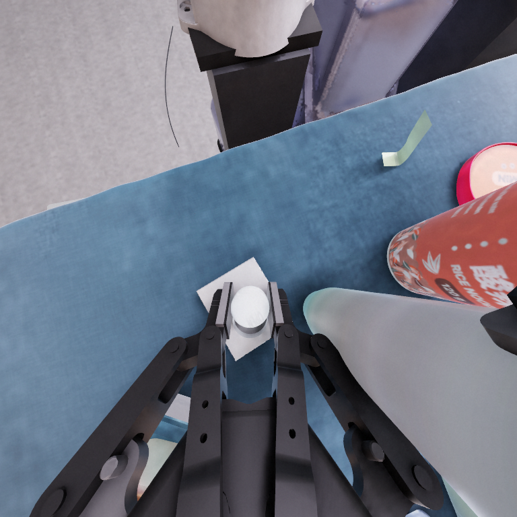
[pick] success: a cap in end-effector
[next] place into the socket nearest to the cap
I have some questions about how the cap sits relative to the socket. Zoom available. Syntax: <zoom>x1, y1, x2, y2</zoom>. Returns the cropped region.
<zoom>170, 270, 310, 410</zoom>
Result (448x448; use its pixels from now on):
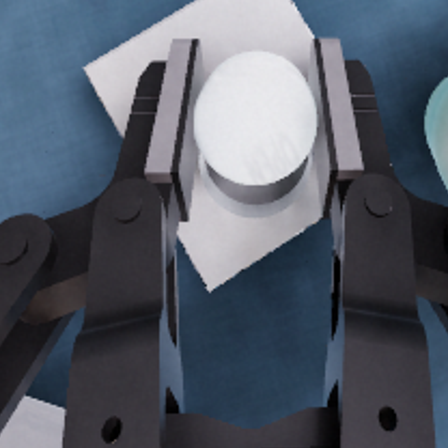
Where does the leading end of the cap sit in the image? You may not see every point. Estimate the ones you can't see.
(256, 107)
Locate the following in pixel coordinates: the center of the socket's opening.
(255, 159)
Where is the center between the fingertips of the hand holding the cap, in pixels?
(256, 79)
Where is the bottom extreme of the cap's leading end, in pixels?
(255, 165)
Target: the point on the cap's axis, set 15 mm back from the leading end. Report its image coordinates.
(255, 120)
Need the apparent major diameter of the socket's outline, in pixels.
117 px
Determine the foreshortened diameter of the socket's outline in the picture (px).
112 px
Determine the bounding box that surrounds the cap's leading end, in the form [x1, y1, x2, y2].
[199, 51, 311, 165]
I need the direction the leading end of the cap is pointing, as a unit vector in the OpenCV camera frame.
[-0.04, 0.10, 0.99]
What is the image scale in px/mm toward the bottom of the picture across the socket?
3.5
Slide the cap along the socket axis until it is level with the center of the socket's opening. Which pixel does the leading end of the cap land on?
(257, 98)
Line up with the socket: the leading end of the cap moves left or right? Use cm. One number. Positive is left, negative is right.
0.05
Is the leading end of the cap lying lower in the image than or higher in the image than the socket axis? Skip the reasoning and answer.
higher
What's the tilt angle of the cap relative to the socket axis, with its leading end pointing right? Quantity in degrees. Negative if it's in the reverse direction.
-1
